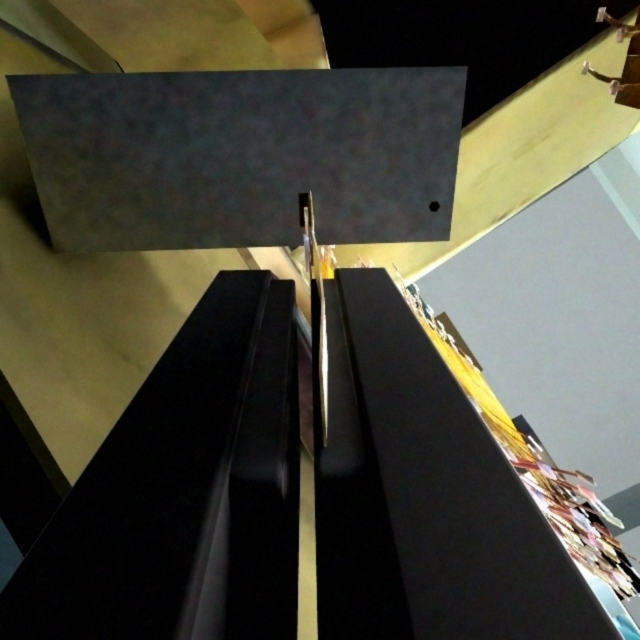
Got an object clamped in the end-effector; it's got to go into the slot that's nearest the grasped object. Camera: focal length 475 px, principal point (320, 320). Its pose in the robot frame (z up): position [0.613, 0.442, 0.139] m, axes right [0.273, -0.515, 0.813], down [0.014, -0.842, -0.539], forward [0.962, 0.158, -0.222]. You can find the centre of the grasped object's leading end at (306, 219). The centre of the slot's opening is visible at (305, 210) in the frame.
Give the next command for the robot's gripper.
Swing the object's tail end 4.4° down in the image, pivoting on its leading end. Shift the object 2.0 mm up in the image. Then push it straight in.
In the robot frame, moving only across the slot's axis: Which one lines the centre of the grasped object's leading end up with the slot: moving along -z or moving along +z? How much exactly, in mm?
0.9 mm +z
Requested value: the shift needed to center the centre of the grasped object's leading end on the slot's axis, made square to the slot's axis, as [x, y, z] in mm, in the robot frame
[-1.0, 1.5, 0.9]
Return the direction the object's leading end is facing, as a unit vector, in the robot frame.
[0.88, 0.48, -0.04]
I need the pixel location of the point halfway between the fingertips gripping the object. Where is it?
(305, 370)
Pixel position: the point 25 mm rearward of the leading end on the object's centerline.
(307, 237)
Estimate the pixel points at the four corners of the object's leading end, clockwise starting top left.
(303, 207), (307, 206), (308, 231), (305, 231)
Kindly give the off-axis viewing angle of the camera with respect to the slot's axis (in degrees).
13.3
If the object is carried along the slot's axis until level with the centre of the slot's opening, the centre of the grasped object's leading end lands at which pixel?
(306, 217)
